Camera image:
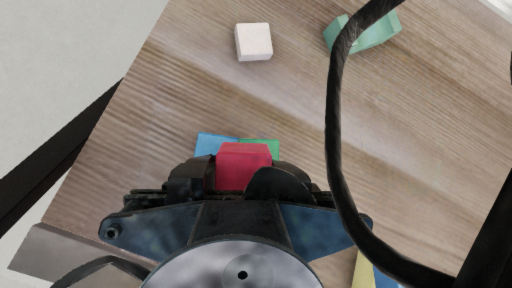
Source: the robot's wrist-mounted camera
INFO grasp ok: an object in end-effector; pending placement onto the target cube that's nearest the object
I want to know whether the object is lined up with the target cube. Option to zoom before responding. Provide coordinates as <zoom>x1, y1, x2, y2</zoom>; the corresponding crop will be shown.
<zoom>160, 70, 310, 220</zoom>
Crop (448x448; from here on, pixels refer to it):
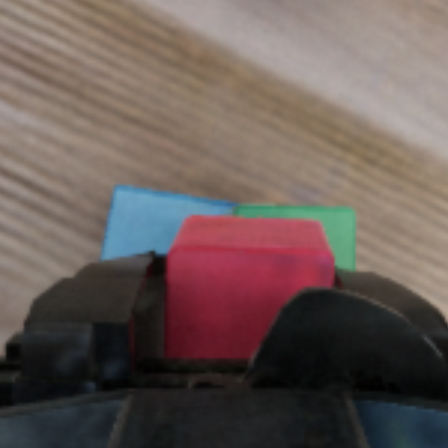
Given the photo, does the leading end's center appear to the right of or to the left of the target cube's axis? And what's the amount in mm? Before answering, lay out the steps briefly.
Leading end at (248, 284), target cube at (295, 268)
Gap along the axis ≈ 8.8 mm
Pushed straight on, it lands at (243, 284)
Its miss has a component of 52.6 px left
Scale that way ≈ 4.3 px/mm
Offset = 52.6 / 4.3 = 12.2 mm
Final answer: 12.2 mm left
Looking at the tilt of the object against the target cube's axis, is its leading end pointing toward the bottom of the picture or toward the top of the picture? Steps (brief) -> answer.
Leading end at (248, 284)
20 mm back along its center line: (248, 313)
If it were straight, that would be at (265, 286)
The difference has a component of 27.5 px toward the bottom of the picture
At about 5.29 px/mm, that's 27.5 / 5.29 = 5.2 mm
Its tail end leans asin(5.2 / 20) = 15° that way, so its leading end points toward the top of the picture
Final answer: Up
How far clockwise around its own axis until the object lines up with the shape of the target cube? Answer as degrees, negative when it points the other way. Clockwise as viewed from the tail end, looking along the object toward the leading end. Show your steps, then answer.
Across its leading end, its midline runs from (179, 281) to (317, 288)
Matched to the target cube, that would run from (179, 283) to (317, 286)
So it's rolled about 2° clockwise
Final answer: -2
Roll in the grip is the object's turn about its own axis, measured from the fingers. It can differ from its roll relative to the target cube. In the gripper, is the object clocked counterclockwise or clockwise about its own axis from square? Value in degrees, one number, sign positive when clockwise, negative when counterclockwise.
+2
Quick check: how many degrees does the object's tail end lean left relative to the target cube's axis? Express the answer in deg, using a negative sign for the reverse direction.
+9
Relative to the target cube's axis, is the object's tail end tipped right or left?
Left
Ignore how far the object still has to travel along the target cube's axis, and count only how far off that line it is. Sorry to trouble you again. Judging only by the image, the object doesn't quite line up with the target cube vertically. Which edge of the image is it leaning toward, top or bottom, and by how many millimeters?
Bottom, 3.6 mm
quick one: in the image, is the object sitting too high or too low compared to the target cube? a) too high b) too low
b
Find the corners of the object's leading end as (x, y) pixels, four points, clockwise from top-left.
(182, 211), (322, 219), (312, 355), (177, 349)
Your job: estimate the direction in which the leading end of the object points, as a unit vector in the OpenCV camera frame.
[-0.05, -0.19, 0.98]
